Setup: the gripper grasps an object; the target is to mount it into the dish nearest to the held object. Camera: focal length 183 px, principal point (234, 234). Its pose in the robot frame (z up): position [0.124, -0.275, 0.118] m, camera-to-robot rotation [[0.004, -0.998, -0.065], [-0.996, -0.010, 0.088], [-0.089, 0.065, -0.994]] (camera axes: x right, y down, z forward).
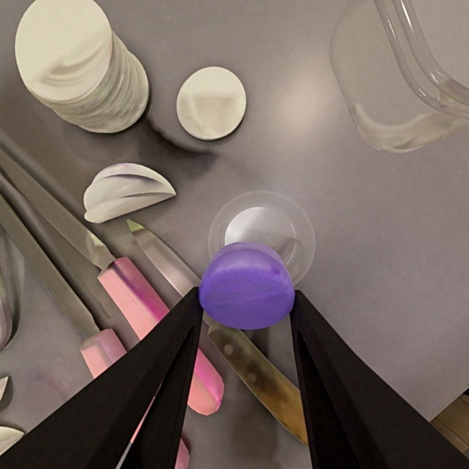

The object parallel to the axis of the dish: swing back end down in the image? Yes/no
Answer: No

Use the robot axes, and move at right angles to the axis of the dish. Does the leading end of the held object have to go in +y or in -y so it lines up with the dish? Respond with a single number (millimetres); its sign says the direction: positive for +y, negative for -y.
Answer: -7.5

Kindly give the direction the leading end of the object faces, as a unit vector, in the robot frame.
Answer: [0.45, 0.01, -0.89]

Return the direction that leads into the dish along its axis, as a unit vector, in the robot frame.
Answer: [0.00, 0.00, -1.00]

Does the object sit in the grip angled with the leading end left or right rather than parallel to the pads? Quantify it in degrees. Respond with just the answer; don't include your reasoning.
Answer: 0 deg

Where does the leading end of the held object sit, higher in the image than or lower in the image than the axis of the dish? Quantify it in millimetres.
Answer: 12.6 mm lower

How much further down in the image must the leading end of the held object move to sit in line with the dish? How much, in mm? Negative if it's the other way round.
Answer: -12.6

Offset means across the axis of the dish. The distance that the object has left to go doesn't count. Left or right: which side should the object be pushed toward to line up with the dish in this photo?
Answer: right

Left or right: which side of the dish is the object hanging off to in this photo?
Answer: left

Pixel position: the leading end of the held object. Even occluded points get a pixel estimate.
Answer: (246, 272)

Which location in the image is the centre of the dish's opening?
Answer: (260, 244)

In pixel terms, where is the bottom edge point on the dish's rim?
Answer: (259, 293)

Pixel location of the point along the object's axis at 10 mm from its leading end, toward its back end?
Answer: (245, 287)

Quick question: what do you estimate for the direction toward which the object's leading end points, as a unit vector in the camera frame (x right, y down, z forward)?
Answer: [0.08, -0.51, 0.86]

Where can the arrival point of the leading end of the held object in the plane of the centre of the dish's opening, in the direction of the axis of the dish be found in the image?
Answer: (246, 266)

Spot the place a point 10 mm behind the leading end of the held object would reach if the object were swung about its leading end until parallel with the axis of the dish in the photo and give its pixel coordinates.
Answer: (245, 278)
